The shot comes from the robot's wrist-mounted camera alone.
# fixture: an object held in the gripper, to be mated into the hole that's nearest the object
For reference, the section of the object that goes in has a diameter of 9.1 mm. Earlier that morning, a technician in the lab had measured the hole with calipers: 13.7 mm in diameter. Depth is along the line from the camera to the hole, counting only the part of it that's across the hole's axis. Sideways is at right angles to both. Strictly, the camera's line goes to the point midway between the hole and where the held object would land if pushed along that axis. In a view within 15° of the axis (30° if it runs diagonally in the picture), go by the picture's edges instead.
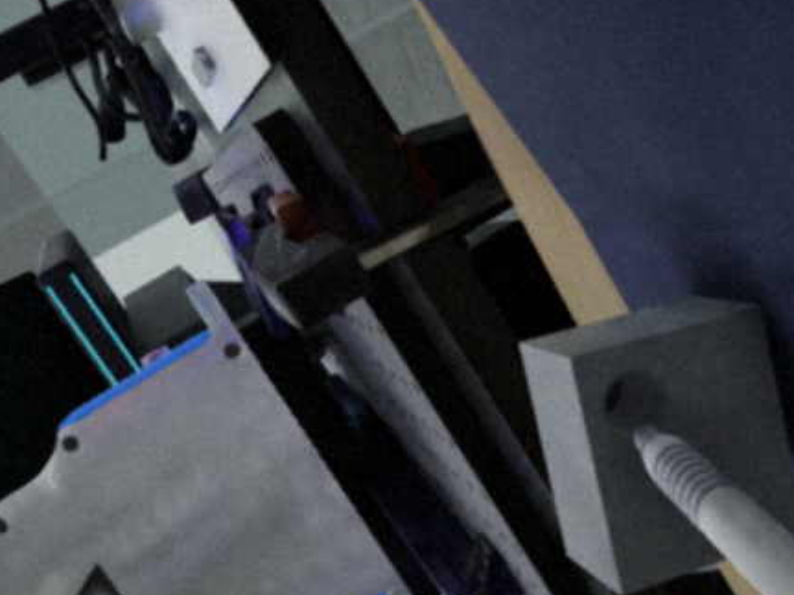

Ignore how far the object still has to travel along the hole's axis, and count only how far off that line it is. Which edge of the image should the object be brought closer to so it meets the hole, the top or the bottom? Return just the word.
top

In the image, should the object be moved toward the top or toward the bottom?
Top

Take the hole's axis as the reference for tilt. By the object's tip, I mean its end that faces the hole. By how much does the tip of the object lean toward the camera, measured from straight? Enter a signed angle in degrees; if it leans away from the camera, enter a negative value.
-4°

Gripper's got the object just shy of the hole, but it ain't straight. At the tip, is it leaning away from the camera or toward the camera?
Away

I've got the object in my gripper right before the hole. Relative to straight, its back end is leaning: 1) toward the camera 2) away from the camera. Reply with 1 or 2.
1

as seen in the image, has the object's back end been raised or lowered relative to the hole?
it's been lowered.

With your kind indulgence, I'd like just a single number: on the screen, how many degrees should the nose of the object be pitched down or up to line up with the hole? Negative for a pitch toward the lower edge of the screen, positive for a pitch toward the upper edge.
-7°
